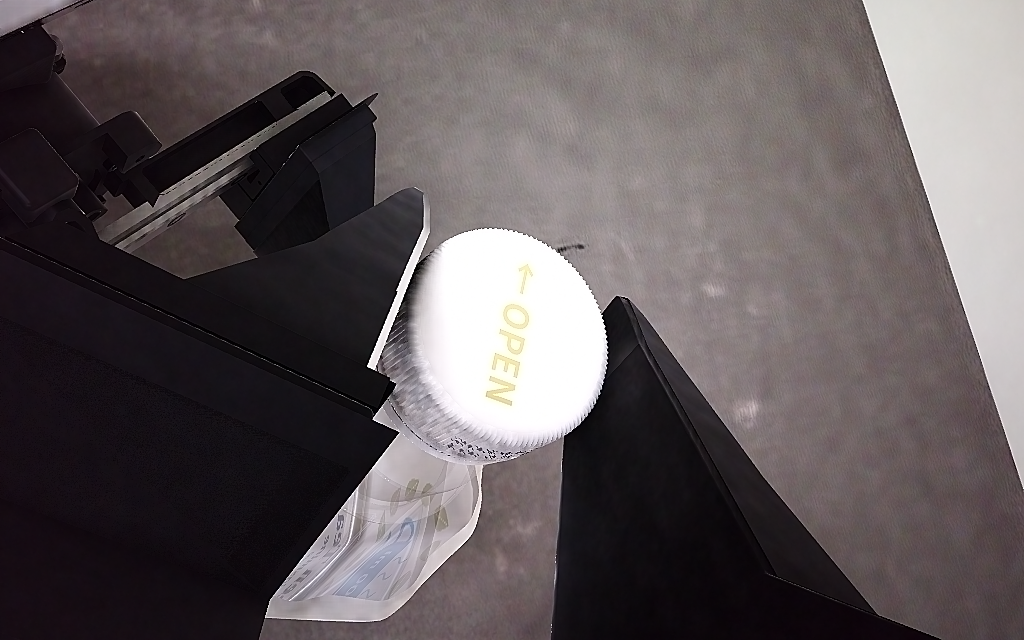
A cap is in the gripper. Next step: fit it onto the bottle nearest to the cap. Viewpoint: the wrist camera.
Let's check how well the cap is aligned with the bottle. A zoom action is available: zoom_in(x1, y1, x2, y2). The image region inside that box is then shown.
zoom_in(190, 200, 600, 610)
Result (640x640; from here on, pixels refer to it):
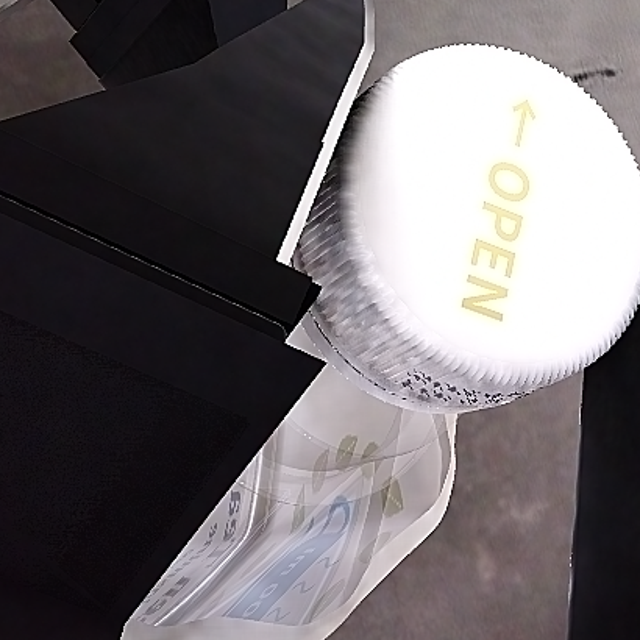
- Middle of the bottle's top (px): (371, 325)
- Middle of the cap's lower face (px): (432, 252)
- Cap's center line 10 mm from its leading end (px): (480, 222)
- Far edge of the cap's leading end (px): (554, 198)
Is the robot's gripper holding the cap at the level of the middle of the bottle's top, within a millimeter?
No
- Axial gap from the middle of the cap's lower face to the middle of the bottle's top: 5.5 mm
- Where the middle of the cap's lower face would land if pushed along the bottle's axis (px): (406, 265)
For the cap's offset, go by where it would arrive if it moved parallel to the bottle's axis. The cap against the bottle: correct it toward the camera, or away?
toward the camera
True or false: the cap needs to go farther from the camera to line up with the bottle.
False
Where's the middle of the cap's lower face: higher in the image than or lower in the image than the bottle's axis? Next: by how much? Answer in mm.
3.8 mm higher
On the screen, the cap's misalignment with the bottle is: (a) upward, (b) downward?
(a) upward
